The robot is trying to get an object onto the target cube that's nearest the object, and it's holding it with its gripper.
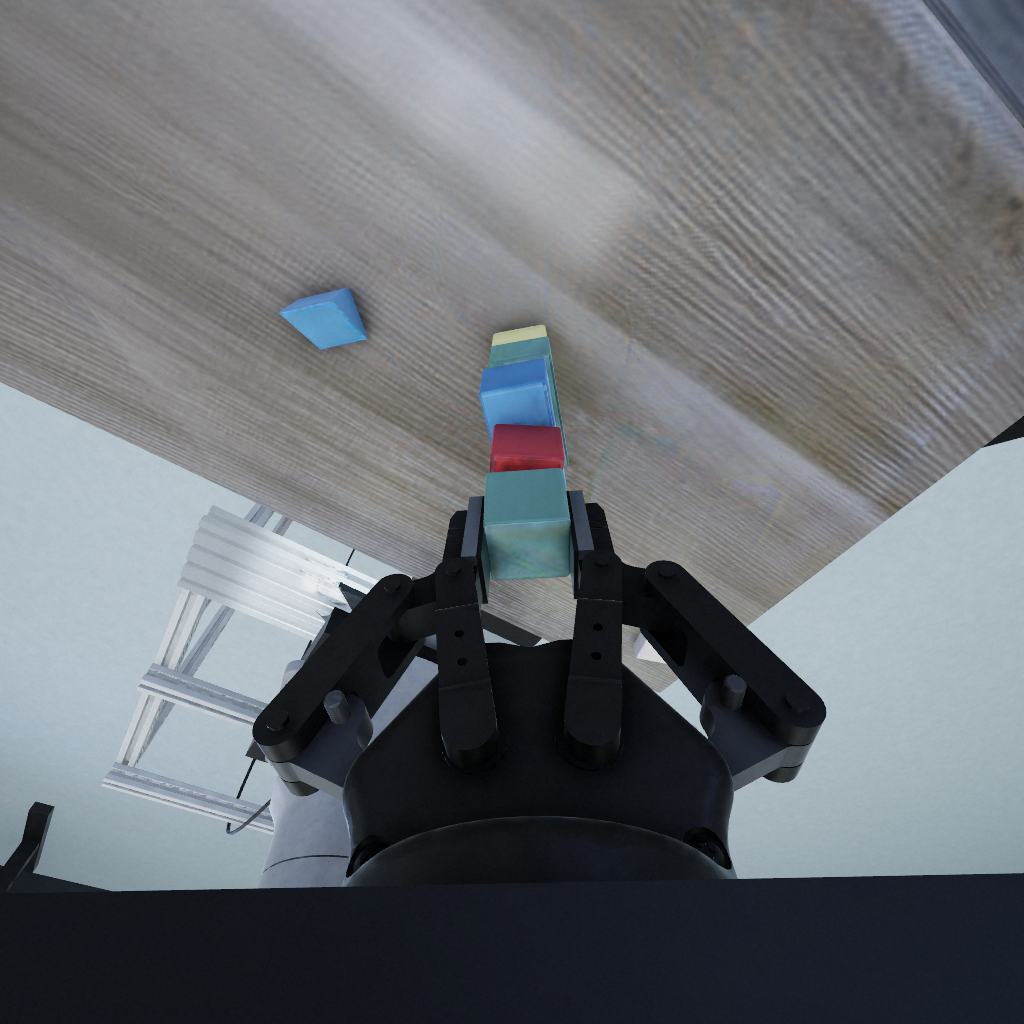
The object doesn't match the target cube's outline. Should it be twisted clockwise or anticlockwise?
clockwise
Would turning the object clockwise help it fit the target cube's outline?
Yes.
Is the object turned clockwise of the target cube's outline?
No.
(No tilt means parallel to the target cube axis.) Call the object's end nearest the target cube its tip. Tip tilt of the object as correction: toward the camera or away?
As correction, the tip should be tilted 9° away from the camera.
